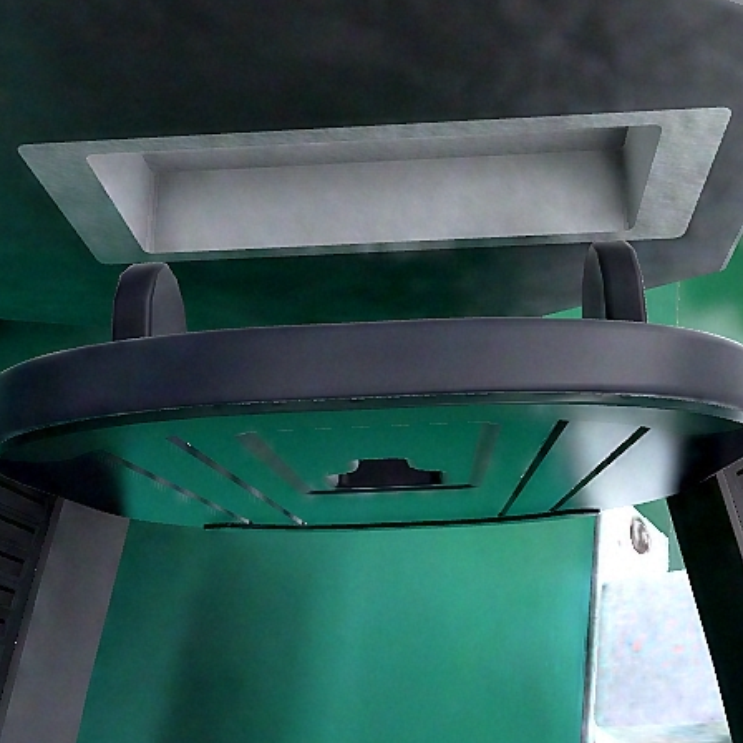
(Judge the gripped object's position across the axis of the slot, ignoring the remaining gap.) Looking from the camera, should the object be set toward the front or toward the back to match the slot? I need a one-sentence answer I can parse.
It should be set toward the front.
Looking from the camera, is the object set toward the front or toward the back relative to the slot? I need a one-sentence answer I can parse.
It is set toward the back.
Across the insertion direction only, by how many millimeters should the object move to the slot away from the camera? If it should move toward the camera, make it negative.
-2.7 mm
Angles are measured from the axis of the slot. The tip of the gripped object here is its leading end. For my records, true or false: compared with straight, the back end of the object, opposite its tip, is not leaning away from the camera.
False
